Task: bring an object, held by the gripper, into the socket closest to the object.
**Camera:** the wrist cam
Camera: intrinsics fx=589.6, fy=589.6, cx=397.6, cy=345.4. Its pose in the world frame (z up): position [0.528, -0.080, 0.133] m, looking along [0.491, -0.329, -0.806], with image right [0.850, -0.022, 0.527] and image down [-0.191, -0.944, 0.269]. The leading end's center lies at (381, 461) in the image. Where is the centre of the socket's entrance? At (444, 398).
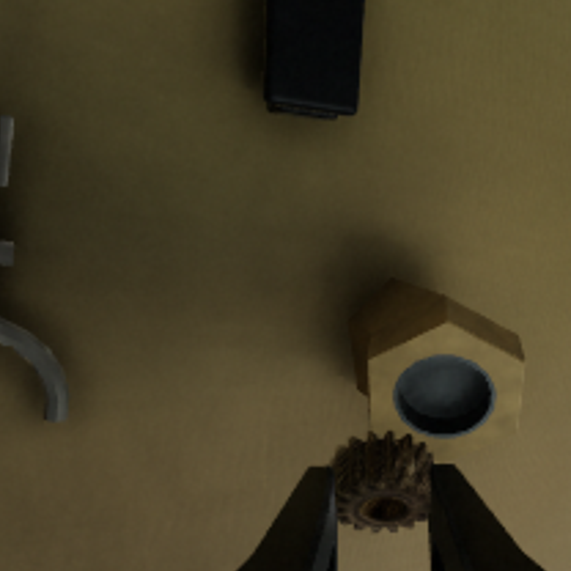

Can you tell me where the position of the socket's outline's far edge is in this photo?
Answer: (441, 434)
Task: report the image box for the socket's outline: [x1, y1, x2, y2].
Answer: [398, 359, 491, 434]
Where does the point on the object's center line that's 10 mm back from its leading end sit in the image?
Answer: (382, 505)
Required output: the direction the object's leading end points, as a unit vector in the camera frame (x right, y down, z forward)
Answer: [-0.04, -0.71, 0.70]
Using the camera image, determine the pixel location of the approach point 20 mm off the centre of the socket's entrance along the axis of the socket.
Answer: (445, 455)
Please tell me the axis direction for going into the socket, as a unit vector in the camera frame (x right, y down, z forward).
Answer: [0.05, -0.51, 0.86]
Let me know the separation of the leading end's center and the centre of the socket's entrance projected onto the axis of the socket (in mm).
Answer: 21.2
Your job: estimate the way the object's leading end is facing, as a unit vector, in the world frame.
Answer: [0.45, 0.44, -0.78]
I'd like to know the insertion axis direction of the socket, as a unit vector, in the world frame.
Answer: [0.56, 0.20, -0.80]
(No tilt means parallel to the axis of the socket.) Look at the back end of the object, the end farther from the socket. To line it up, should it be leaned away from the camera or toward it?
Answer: Toward it
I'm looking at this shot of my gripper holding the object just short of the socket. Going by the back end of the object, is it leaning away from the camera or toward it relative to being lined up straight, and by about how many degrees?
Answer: Away from the camera, 15°
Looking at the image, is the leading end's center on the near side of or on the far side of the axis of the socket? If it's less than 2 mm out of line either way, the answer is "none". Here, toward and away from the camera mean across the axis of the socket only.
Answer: none
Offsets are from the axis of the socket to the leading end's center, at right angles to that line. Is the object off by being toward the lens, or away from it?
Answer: Away from the lens, 1.2 mm.
